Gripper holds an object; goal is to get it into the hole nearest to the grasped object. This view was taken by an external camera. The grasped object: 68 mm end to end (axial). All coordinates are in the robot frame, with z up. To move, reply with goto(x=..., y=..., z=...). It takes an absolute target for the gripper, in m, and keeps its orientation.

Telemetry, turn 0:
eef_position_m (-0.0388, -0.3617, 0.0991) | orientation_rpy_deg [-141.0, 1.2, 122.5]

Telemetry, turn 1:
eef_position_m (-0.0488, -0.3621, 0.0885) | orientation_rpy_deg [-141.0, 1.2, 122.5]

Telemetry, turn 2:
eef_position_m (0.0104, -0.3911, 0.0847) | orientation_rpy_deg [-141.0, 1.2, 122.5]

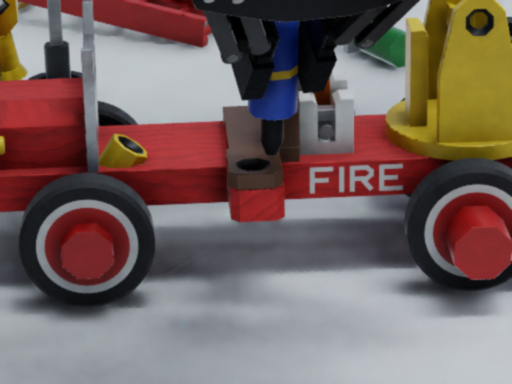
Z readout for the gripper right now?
0.0847 m
